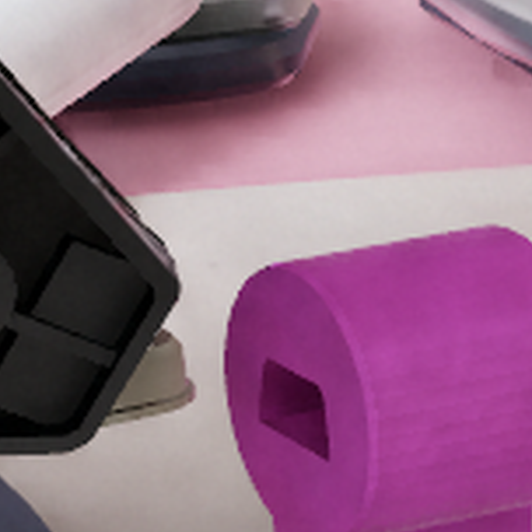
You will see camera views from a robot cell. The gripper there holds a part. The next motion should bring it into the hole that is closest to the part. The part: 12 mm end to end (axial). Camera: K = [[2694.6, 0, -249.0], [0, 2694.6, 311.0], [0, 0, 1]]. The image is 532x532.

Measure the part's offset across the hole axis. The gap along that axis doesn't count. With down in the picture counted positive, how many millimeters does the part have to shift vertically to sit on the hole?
5 mm
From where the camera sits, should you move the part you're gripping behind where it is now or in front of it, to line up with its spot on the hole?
In front
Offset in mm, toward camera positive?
-2 mm
